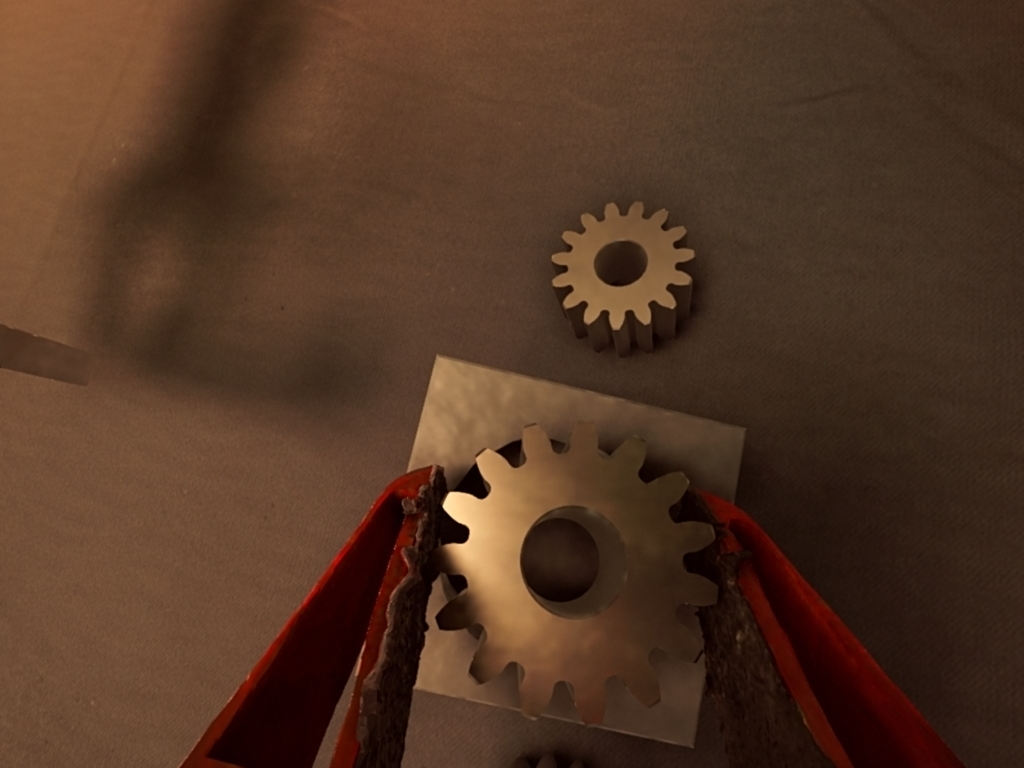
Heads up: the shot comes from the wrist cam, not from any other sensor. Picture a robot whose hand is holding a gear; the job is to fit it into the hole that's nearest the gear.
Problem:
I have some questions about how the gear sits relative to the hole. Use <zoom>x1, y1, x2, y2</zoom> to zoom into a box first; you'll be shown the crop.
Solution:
<zoom>350, 378, 740, 768</zoom>
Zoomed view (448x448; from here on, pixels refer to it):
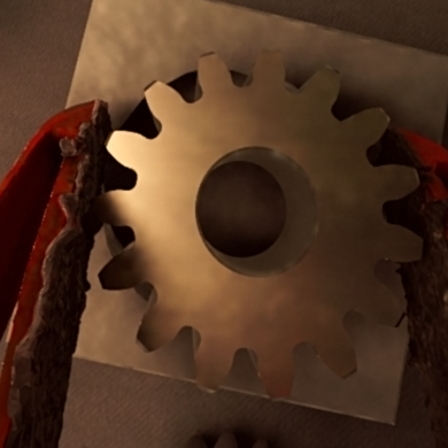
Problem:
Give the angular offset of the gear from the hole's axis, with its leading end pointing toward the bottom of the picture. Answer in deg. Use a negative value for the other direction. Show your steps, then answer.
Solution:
Leading end at [240, 208]
20 mm back along its center line: [253, 209]
If it were straight, that would be at [264, 235]
The difference has a component of 26.0 px toward the top of the picture
At about 7.82 px/mm, that's 26.0 / 7.82 = 3.3 mm
Its back end leans asin(3.3 / 20) = 9° that way, so its leading end points toward the bottom of the picture
Final answer: 9
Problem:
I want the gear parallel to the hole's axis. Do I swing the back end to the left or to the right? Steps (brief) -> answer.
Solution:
Leading end at [240, 208]
20 mm back along its center line: [253, 209]
If it were straight, that would be at [264, 235]
The difference has a component of 10.5 px to the left
At about 7.45 px/mm, that's 10.5 / 7.45 = 1.4 mm
Its back end leans asin(1.4 / 20) = 4° that way, so its leading end points to the right
Final answer: Right
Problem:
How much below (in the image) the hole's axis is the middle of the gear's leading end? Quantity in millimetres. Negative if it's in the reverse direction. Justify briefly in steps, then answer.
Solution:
Leading end at [240, 208], hole at [228, 194]
Gap along the axis ≈ 4.2 mm
Pushed straight in, it lands at [236, 203]
Its miss has a component of 8.8 px toward the bottom of the picture
Scale that way ≈ 6.06 px/mm
Offset = 8.8 / 6.06 = 1.5 mm
Final answer: 1.5
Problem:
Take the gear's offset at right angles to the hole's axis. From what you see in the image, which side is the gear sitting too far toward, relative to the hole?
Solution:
The right
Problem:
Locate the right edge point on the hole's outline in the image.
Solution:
[353, 193]
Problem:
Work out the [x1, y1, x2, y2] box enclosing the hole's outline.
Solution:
[100, 67, 352, 329]
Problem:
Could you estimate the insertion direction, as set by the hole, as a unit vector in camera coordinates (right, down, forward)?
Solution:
[-0.08, 0.13, 0.99]
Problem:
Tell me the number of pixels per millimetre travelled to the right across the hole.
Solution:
5.8
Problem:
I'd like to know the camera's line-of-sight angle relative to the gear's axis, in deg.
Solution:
5°
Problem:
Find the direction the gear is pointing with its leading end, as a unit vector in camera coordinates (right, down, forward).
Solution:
[-0.01, 0.30, 0.96]
